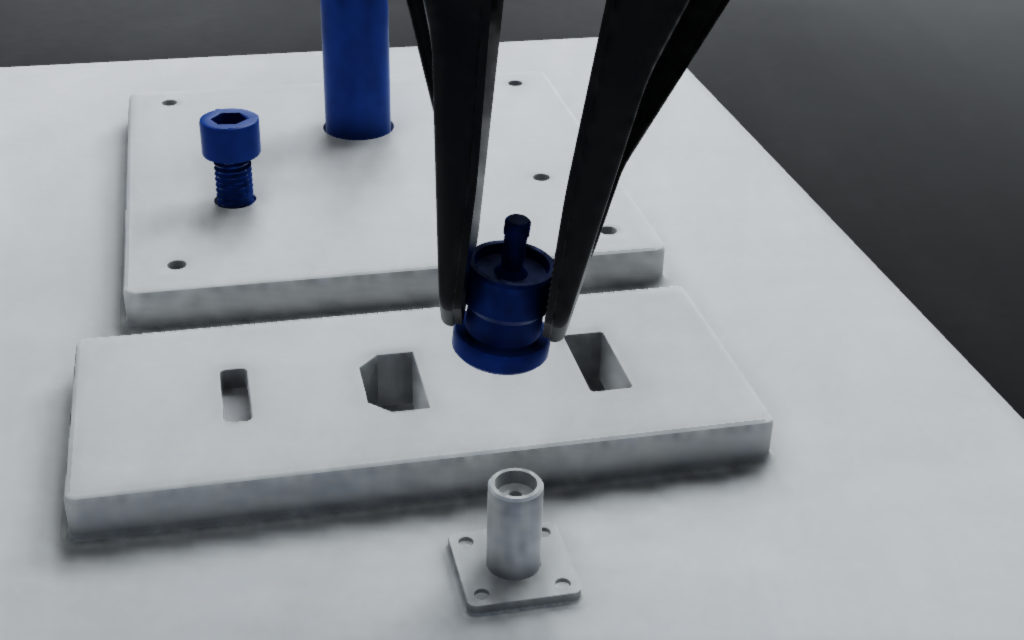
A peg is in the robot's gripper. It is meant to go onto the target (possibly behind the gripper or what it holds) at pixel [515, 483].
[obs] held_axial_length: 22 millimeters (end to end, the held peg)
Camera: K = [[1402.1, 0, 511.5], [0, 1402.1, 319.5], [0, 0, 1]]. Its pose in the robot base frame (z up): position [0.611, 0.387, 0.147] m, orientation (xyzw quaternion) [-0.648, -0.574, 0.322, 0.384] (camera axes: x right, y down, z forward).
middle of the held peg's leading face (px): (499, 348)
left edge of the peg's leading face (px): (451, 342)
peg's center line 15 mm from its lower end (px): (512, 260)
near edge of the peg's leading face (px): (498, 376)
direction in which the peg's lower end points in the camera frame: [-0.12, 0.83, 0.54]
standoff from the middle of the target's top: 18.3 mm
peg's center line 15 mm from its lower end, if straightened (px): (502, 256)
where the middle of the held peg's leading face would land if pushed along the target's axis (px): (497, 450)
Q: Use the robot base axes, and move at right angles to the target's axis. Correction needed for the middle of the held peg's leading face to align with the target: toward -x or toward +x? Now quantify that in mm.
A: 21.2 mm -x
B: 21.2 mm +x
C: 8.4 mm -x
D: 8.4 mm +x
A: D
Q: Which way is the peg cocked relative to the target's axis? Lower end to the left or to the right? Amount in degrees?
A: 6 deg left
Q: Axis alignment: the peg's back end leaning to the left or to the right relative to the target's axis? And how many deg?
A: 6 deg right
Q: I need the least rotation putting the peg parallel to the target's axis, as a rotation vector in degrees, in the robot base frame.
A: [5, -4, 0]
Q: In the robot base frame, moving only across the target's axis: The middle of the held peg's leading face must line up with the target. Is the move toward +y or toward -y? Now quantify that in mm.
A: 1.6 mm +y
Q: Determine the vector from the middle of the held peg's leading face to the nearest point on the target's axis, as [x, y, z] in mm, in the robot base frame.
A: [8.4, 1.6, 0.0]
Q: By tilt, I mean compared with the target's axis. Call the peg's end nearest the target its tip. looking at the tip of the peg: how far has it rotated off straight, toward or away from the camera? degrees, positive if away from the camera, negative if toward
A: +3°
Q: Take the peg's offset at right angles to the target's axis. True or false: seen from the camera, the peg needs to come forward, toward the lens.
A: True
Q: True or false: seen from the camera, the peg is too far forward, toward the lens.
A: False
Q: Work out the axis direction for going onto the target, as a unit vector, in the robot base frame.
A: [0.00, 0.00, -1.00]
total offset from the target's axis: 8.6 mm
